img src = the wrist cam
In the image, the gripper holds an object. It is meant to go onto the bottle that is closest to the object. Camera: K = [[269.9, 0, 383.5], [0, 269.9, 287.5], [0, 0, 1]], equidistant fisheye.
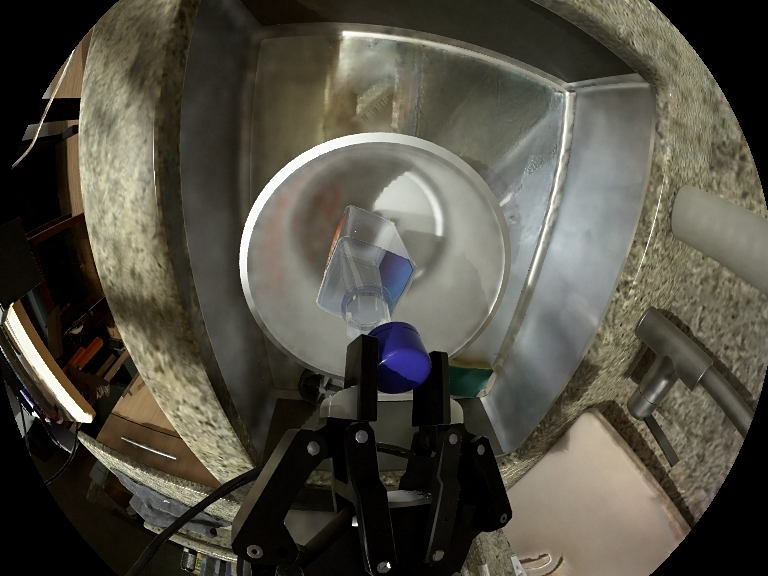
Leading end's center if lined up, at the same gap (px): (369, 341)
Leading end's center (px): (391, 345)
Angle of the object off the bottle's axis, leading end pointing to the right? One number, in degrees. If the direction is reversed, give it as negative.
-6.1
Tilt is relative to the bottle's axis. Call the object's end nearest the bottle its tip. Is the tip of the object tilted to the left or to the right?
The tip is tilted to the left.
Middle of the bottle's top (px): (368, 329)
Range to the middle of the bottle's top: 14.8 cm
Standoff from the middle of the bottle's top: 11 mm
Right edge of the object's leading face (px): (420, 339)
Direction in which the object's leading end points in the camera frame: [-0.20, -0.49, 0.85]
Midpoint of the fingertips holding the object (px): (396, 348)
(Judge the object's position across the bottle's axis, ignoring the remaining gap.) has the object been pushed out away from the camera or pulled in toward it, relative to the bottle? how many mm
pushed out away from the camera, 4 mm
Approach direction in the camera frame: [-0.09, -0.47, 0.88]
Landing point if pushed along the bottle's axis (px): (389, 332)
